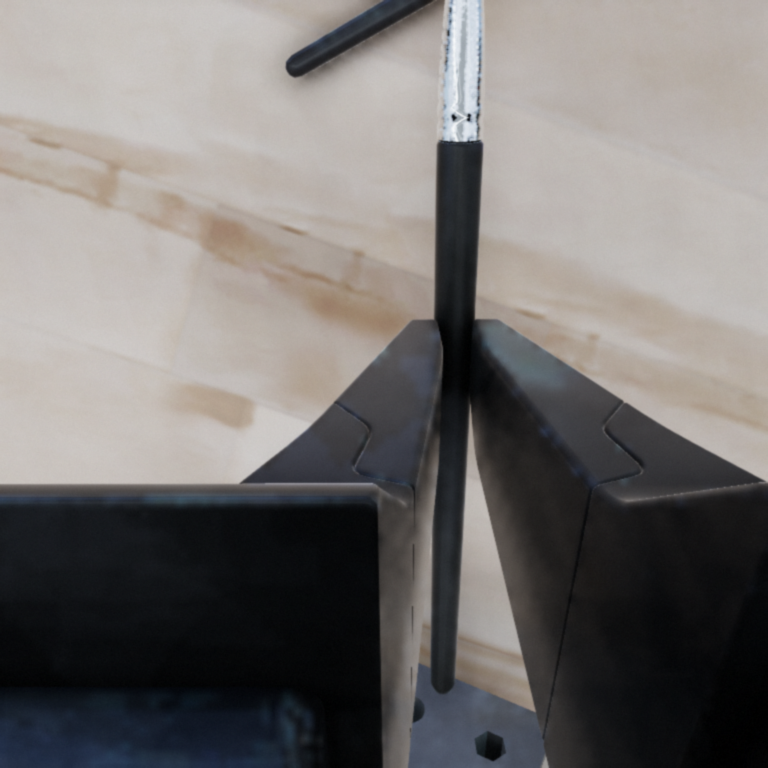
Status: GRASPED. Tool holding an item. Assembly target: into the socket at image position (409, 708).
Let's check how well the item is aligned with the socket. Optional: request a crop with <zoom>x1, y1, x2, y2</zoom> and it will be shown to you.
<zoom>330, 568, 530, 768</zoom>
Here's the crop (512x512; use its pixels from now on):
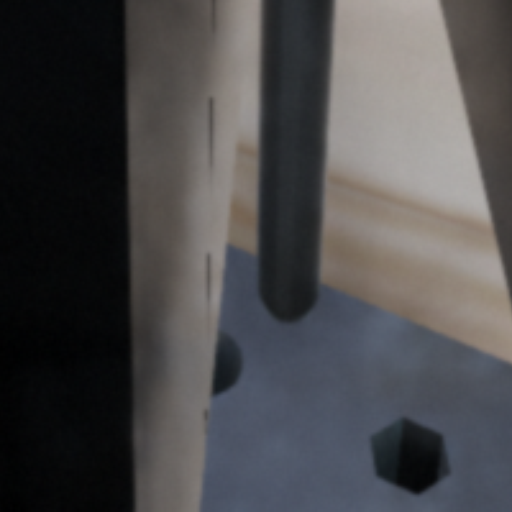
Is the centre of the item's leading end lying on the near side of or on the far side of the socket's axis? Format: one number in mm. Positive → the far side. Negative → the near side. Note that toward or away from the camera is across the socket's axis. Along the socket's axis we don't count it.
-0.2
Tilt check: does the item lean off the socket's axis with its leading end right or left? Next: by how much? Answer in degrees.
Right, 1 deg
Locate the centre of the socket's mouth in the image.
(202, 360)
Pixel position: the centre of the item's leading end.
(288, 309)
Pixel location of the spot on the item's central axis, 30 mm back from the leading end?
(296, 15)
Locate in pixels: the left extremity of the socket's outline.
(161, 357)
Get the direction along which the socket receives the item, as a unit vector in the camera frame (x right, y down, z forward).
[0.00, 0.89, 0.45]
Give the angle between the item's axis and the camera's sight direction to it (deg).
40 deg
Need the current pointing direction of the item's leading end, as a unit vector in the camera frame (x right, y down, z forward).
[0.02, 0.89, 0.45]
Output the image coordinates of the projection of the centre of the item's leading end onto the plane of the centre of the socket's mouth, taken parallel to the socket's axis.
(284, 369)
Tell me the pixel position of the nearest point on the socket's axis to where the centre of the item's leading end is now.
(203, 300)
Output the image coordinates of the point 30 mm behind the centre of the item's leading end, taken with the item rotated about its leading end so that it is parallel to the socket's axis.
(304, 17)
